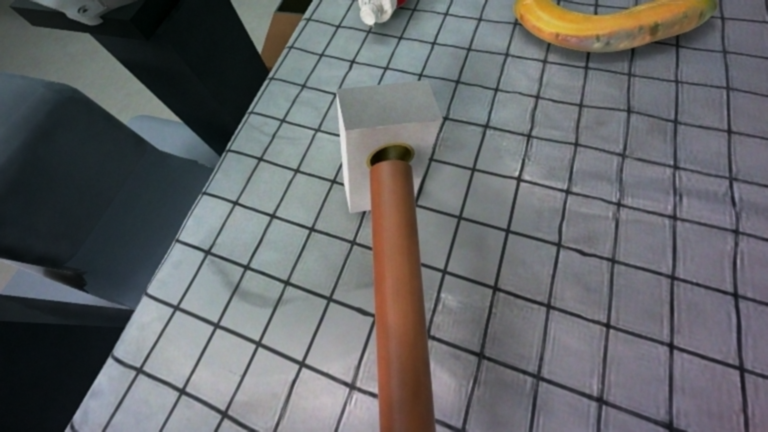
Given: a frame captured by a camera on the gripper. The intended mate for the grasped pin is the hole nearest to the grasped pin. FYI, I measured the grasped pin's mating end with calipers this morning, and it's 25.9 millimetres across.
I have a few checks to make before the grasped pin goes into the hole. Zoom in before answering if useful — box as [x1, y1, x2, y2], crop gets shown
[280, 130, 520, 370]
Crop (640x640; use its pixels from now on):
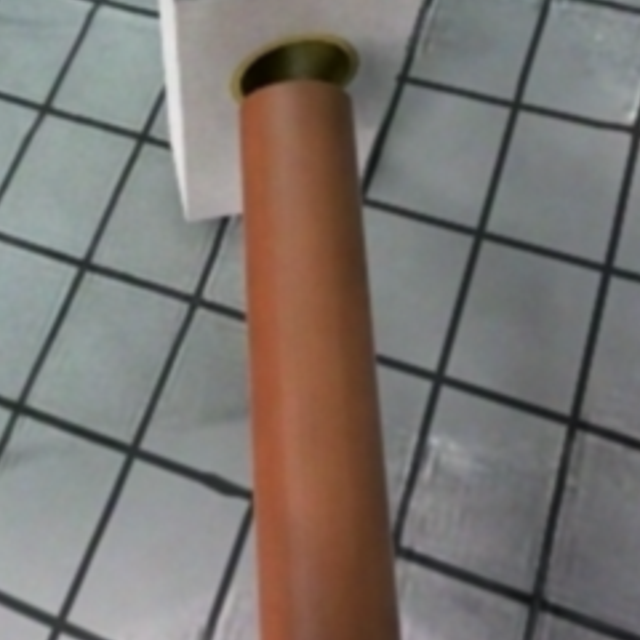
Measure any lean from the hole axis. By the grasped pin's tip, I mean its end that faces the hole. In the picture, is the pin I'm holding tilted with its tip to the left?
No
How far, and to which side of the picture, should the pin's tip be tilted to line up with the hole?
10° to the left
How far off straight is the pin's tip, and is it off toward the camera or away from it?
4°, toward the camera
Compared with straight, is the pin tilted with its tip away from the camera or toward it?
It's tilted with its tip toward the camera.
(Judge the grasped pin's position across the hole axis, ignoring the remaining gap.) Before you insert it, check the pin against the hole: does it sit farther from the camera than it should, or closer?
Closer
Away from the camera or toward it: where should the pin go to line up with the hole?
Away from it
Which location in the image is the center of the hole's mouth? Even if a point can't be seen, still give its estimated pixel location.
[295, 76]
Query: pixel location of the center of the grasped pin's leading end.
[295, 105]
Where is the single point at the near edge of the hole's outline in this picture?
[286, 43]
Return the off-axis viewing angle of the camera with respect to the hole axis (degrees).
56 degrees
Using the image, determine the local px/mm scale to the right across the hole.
4.3
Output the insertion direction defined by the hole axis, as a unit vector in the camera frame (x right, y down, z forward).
[-0.22, -0.89, 0.40]
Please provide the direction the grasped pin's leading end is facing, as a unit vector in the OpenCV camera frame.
[-0.05, -0.95, 0.32]
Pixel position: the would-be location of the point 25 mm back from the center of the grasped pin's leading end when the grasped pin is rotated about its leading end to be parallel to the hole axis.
[321, 202]
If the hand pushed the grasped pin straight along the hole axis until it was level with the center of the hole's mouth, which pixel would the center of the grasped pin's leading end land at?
[286, 71]
